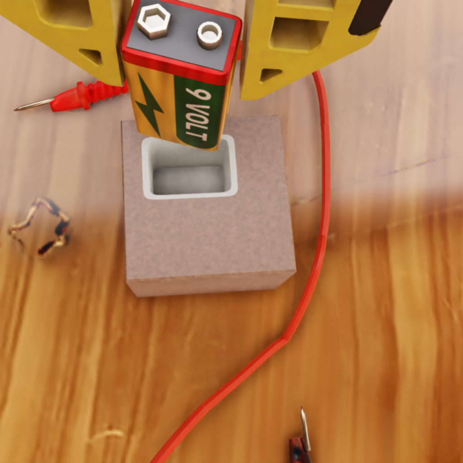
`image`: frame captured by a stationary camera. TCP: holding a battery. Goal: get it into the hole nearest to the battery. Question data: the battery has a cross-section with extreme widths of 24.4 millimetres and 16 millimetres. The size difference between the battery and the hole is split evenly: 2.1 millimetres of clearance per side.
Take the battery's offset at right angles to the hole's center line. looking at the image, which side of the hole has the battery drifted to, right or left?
left
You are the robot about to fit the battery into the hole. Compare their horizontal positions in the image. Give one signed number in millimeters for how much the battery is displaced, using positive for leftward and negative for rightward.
+2 mm
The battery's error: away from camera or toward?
Away from the camera.
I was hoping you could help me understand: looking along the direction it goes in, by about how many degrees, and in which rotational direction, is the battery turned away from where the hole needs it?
17° clockwise
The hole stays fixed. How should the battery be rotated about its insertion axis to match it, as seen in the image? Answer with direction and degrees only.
counterclockwise 17 degrees
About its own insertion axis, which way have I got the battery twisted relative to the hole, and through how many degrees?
Clockwise, through 17 degrees.
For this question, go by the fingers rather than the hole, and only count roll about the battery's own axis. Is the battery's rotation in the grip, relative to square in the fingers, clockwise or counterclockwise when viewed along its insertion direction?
Clockwise
